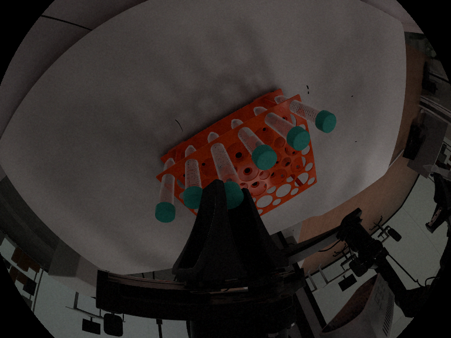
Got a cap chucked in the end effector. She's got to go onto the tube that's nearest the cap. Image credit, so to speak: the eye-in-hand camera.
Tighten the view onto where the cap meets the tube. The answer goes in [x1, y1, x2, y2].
[160, 130, 260, 230]
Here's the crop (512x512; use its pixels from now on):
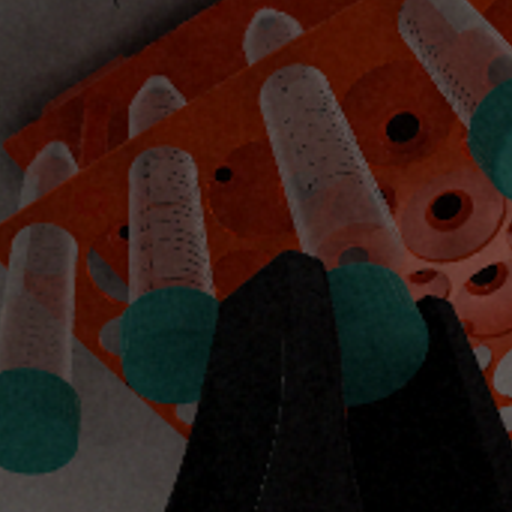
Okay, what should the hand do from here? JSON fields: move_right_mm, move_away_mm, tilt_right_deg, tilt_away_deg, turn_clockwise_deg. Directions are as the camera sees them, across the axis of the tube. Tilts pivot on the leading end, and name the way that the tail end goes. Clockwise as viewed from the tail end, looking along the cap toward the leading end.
{"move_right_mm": 4.6, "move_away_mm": -0.8, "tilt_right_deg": -5, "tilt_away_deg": 0, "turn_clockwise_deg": 0}
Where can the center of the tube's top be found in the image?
(356, 259)
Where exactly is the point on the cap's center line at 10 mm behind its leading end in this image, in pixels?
(367, 357)
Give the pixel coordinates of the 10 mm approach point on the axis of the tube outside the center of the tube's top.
(371, 296)
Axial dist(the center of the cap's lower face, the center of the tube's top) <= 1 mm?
No
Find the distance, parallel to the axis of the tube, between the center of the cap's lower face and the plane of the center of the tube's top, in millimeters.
11.6 mm
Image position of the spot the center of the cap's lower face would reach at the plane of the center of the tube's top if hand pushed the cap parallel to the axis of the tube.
(332, 271)
